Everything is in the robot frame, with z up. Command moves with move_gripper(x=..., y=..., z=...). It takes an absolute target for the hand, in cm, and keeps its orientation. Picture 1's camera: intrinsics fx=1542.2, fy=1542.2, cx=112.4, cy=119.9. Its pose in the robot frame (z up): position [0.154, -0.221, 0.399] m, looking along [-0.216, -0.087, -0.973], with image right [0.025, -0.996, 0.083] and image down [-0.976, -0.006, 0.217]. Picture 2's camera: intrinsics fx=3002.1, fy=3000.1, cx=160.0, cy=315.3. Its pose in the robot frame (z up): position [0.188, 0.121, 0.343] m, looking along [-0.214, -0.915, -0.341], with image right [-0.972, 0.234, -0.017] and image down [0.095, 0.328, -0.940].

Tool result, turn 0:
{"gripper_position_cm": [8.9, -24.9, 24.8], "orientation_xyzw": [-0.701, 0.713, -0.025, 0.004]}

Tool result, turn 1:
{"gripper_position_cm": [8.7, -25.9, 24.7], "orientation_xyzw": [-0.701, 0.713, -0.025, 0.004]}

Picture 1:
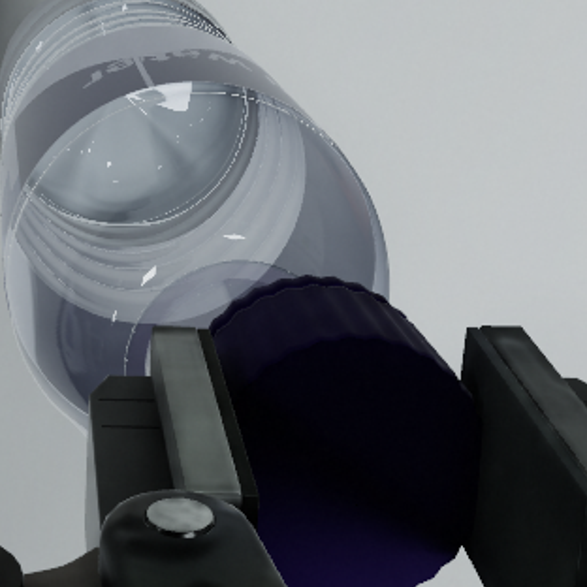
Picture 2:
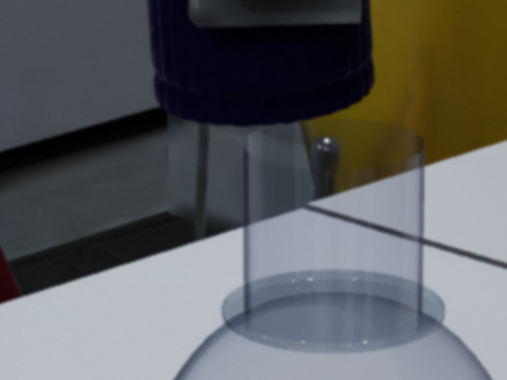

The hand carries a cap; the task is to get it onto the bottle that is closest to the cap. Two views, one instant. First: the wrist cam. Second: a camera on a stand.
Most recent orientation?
[-0.701, 0.713, -0.025, 0.004]
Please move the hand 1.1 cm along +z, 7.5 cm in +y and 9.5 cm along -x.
move_gripper(x=-0.8, y=-18.4, z=25.8)
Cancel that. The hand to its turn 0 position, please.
move_gripper(x=8.9, y=-24.9, z=24.8)
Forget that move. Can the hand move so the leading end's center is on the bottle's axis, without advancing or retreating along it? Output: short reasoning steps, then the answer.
Now at [8.7, -25.9, 24.7]
Move by [-0.9, 0.3, 0.0]
x: 8.7 - 0.9 = 7.8
y: -25.9 + 0.3 = -25.6
z: 24.7 + 0.0 = 24.7
=> move_gripper(x=7.8, y=-25.6, z=24.7)
